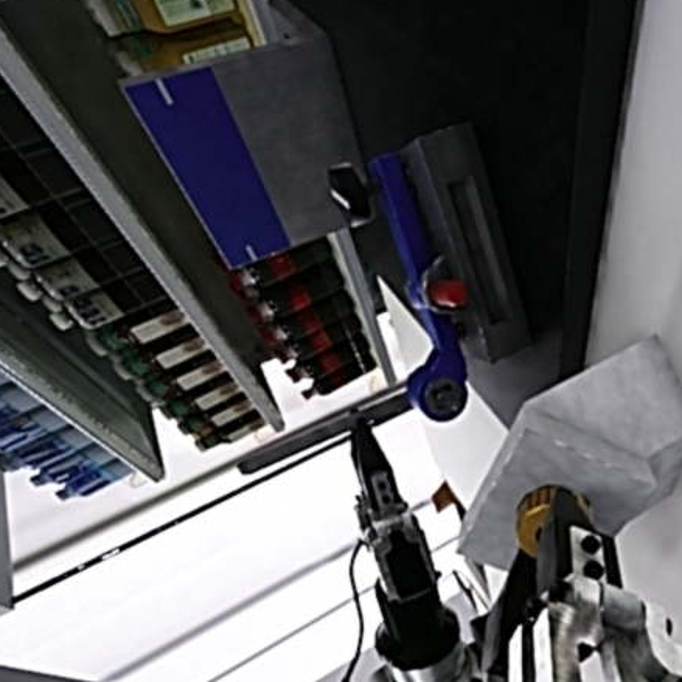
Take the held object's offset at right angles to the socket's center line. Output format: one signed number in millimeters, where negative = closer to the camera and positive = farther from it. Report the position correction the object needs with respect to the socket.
13.9
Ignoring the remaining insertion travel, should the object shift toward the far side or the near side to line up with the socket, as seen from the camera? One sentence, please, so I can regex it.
It should shift toward the far side.
